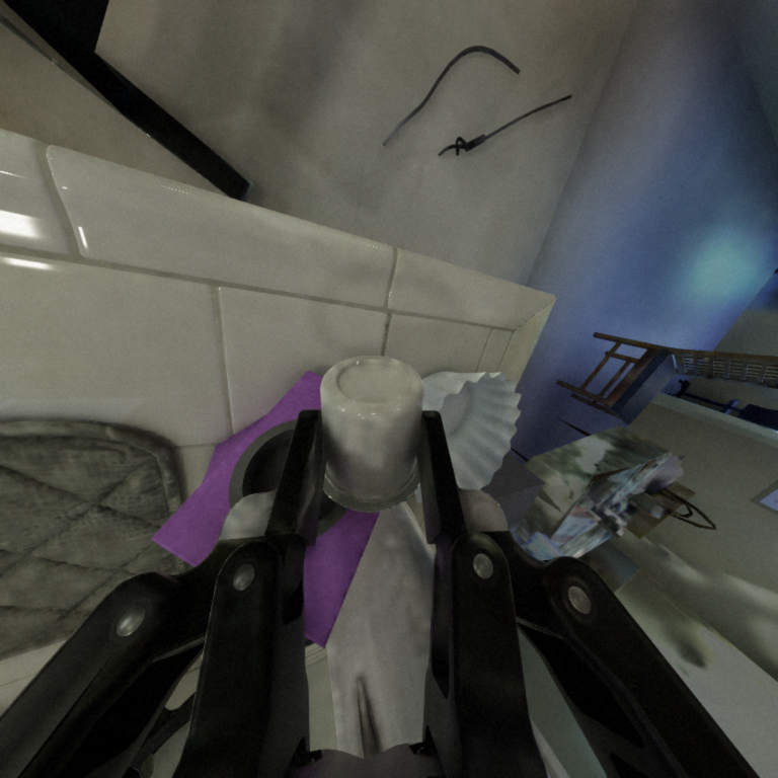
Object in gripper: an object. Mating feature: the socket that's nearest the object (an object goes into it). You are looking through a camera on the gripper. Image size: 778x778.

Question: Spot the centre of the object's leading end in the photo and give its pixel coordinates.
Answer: (371,457)
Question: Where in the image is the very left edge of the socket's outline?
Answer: (242,485)
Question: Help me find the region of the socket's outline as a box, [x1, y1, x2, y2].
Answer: [242, 427, 349, 530]
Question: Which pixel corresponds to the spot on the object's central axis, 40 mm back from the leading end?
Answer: (373,389)
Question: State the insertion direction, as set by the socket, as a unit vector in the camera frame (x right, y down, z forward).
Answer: [-0.15, 0.59, 0.79]
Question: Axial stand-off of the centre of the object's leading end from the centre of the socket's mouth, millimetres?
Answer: 19.0 mm
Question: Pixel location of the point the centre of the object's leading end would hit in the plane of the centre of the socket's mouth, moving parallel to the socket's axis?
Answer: (368,469)
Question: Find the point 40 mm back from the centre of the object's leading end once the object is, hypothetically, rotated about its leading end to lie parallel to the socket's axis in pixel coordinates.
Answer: (382,413)
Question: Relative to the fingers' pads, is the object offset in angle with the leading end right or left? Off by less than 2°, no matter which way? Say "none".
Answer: none
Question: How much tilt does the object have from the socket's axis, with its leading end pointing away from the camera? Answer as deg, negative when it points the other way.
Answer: -15.8
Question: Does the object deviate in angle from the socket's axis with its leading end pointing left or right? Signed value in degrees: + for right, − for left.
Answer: 0.2
